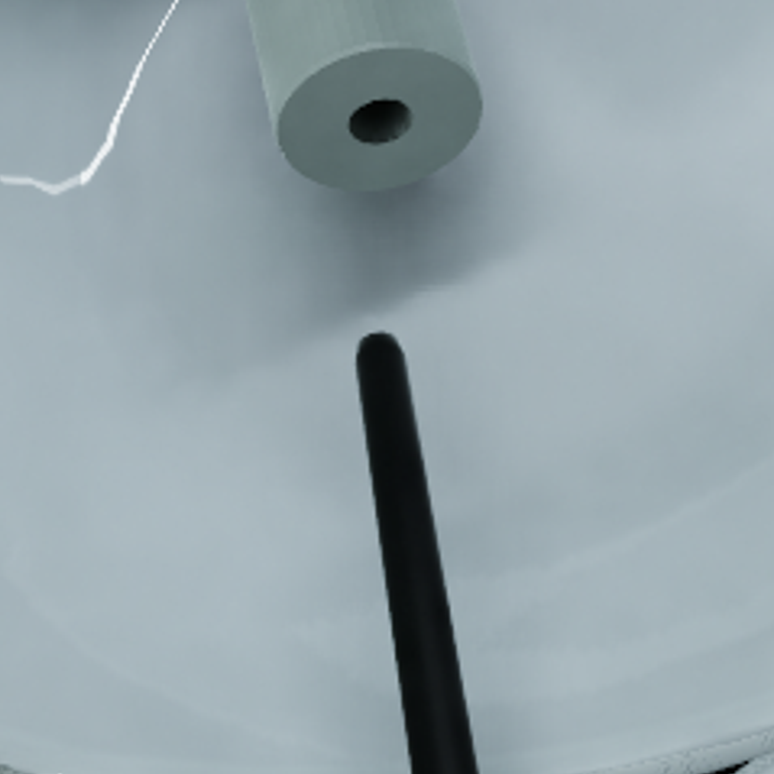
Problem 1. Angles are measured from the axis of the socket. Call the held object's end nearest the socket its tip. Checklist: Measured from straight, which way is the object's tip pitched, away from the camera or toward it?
The tip is pitched 2.9° toward the camera.

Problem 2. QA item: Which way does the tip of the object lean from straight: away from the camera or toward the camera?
The tip leans 2.9° toward the camera.

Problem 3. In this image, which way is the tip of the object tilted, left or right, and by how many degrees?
Right, 3.6 degrees

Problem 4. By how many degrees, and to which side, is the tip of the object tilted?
3.6° to the right

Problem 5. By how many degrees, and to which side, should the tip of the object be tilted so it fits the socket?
3.6° to the left

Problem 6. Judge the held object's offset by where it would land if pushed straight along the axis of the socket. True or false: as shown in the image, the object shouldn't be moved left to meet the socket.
True

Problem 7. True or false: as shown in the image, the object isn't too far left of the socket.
False

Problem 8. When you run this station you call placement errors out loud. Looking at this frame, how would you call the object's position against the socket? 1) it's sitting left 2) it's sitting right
1
